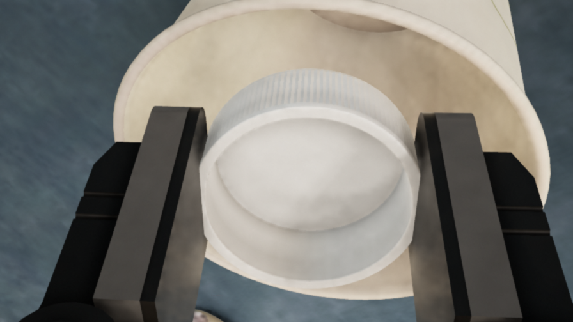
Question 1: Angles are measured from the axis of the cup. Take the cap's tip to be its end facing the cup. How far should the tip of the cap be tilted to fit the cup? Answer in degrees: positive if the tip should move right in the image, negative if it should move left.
+7°

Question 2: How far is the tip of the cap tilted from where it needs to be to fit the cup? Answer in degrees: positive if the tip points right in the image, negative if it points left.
-7°

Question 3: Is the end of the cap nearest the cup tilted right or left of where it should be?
left

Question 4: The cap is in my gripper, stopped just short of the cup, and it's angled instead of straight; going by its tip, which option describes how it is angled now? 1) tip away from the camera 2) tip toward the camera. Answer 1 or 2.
1

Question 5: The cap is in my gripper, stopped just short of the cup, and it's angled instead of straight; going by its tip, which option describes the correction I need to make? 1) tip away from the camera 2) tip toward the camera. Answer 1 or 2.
2

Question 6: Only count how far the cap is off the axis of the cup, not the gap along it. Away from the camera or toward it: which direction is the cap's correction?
Away from the camera.
